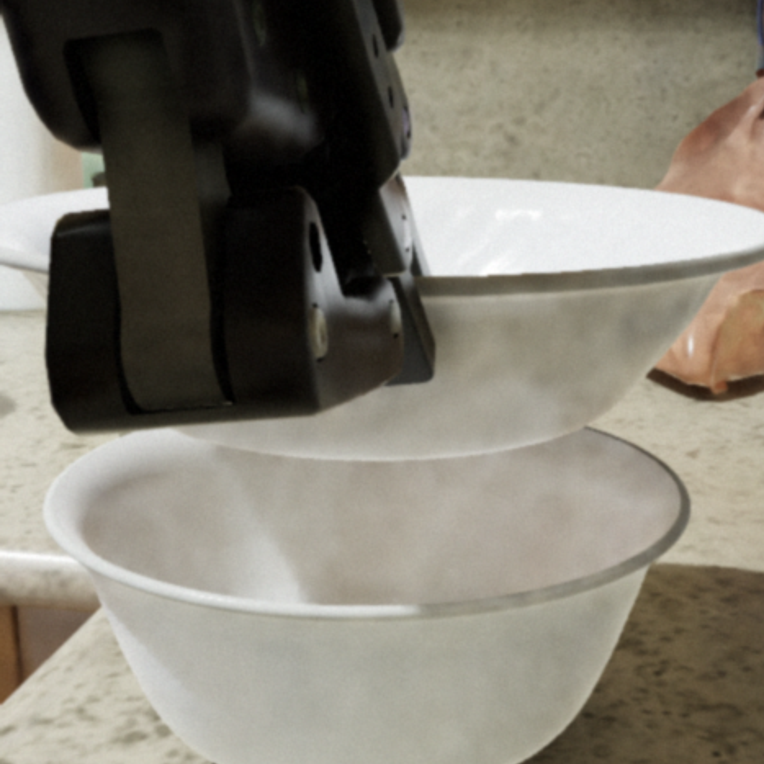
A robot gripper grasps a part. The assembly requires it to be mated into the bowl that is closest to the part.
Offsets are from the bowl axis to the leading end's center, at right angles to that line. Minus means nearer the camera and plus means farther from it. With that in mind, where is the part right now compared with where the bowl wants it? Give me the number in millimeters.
+8.6 mm
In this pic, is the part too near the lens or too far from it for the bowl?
Too far
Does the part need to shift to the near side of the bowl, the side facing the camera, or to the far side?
near
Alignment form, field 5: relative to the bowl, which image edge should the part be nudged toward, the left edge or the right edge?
Left edge
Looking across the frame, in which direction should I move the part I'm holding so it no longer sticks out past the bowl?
To the left.
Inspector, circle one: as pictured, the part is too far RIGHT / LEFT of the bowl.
Right
